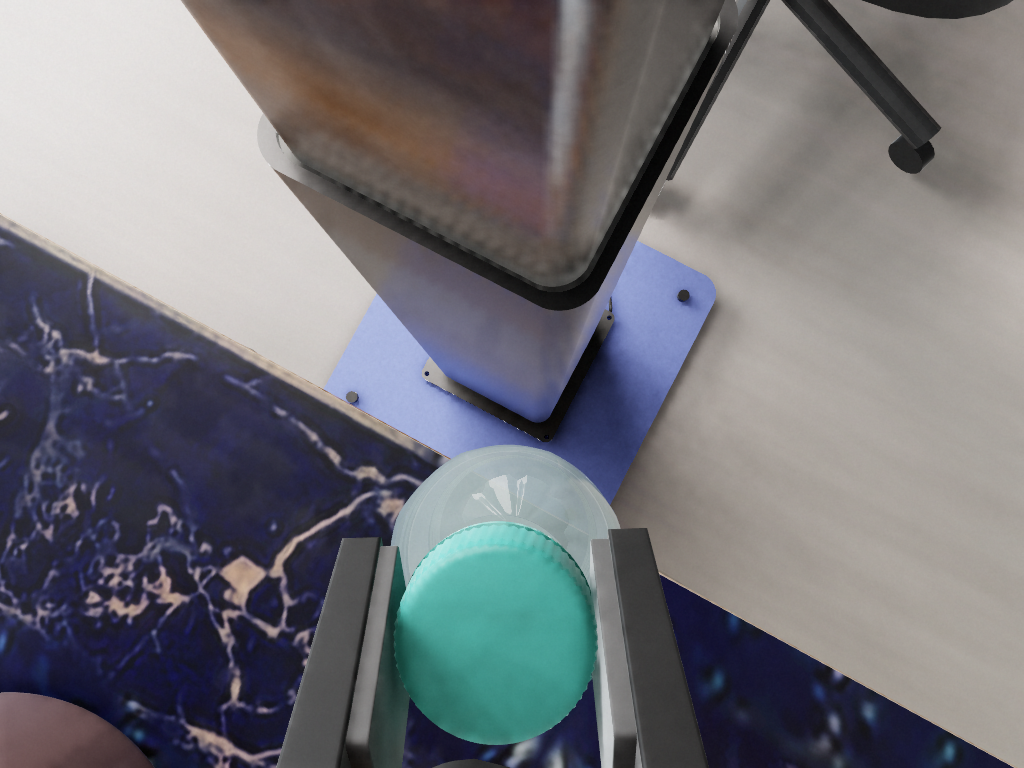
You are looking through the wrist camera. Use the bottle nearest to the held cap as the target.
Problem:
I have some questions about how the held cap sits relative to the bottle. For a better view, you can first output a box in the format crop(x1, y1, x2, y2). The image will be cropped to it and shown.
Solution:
crop(320, 408, 680, 768)
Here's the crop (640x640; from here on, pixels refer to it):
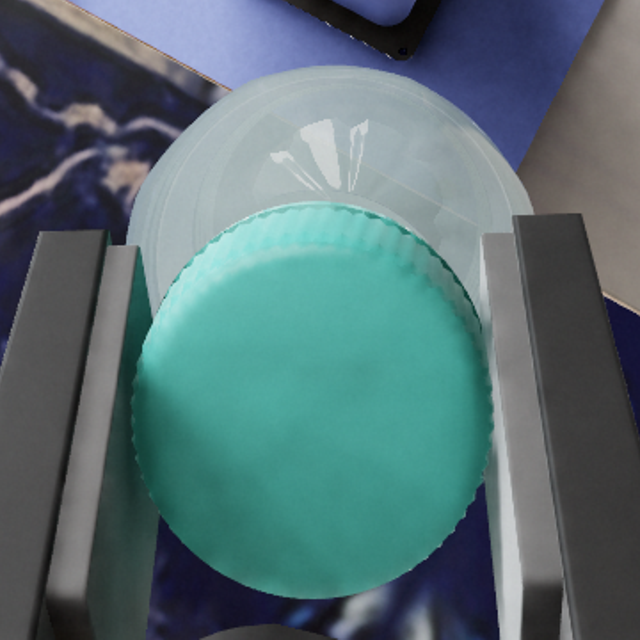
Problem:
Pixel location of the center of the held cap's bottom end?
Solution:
x=318, y=368
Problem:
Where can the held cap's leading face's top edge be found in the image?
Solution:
x=317, y=200
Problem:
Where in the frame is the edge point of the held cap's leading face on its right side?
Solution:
x=486, y=369
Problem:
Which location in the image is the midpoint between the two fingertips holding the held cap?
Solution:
x=317, y=328
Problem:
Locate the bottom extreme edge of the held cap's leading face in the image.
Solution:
x=318, y=538
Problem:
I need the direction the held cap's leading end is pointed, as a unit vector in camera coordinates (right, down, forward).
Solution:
[0.02, 0.02, 1.00]
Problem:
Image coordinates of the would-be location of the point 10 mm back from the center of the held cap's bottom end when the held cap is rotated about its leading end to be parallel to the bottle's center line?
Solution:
x=314, y=388
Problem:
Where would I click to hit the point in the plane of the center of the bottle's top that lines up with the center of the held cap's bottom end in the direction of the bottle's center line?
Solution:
x=323, y=341
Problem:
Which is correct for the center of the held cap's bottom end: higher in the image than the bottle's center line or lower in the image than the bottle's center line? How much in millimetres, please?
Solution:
lower, 1 mm
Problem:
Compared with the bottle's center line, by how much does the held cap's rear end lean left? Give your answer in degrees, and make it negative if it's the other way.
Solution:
0
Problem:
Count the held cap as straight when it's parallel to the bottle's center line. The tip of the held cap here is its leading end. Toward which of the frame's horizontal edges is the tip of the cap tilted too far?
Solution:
Toward the top edge
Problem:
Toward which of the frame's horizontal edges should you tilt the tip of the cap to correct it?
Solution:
Toward the bottom edge
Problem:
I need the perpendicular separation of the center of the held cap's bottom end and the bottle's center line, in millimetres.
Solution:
1 mm
